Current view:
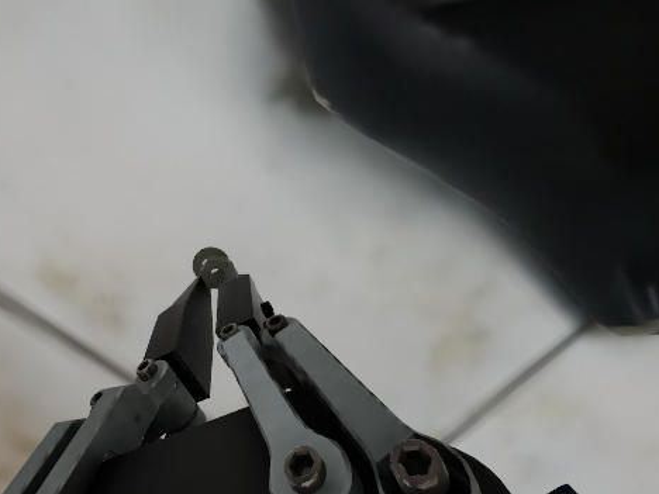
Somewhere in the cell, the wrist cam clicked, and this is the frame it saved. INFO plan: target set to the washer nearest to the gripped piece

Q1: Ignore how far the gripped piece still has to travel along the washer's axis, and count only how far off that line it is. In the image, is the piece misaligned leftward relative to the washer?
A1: No
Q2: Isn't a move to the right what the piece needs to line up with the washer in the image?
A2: No
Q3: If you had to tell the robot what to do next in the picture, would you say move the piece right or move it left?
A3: I'd say move it left.
